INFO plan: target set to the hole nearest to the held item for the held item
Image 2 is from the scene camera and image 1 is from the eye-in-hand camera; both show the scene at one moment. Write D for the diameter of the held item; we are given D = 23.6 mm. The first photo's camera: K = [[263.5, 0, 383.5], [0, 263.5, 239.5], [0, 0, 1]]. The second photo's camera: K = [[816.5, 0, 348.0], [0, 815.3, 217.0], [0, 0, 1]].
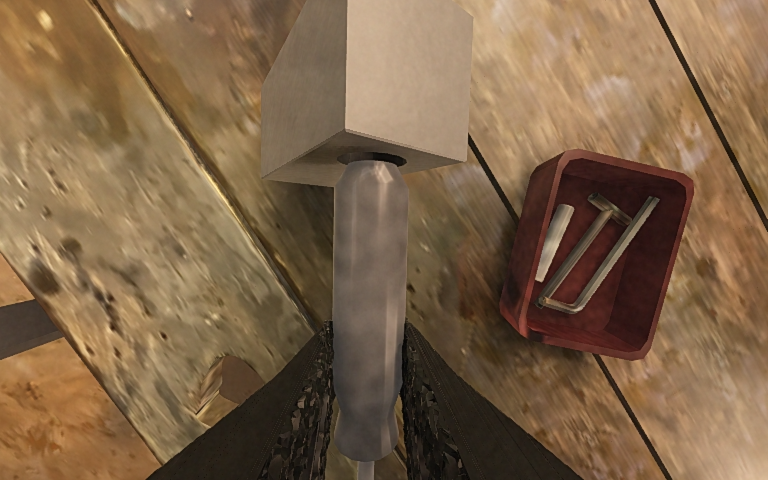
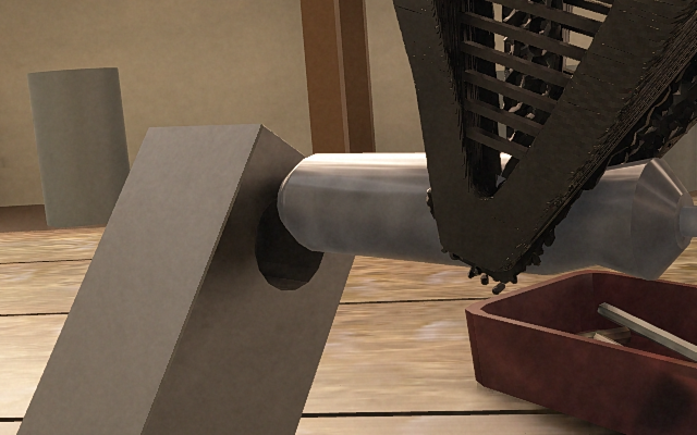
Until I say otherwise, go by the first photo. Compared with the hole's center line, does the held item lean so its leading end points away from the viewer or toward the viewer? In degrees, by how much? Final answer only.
0°

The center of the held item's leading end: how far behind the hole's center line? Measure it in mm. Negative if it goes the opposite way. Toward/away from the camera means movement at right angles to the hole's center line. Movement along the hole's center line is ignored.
-10.5

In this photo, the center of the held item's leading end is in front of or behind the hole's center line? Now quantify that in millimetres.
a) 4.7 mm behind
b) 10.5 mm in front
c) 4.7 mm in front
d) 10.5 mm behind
b
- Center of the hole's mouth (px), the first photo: [372, 161]
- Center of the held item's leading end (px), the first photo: [372, 163]
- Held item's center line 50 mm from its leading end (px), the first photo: [369, 317]
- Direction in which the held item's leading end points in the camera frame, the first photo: [0.02, -1.00, -0.06]
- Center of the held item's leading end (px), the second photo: [297, 201]
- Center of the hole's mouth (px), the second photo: [291, 241]
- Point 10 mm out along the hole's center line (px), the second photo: [320, 245]
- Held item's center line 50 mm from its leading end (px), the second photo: [465, 209]
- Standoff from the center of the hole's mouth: 3.0 mm
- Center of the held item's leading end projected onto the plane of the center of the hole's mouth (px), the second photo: [289, 200]
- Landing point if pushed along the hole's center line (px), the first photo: [372, 153]

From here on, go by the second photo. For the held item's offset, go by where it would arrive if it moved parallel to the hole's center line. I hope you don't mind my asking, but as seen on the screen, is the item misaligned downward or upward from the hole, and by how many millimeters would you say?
Upward, 10.3 mm

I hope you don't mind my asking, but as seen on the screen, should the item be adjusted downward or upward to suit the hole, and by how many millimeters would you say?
Downward, 10.3 mm
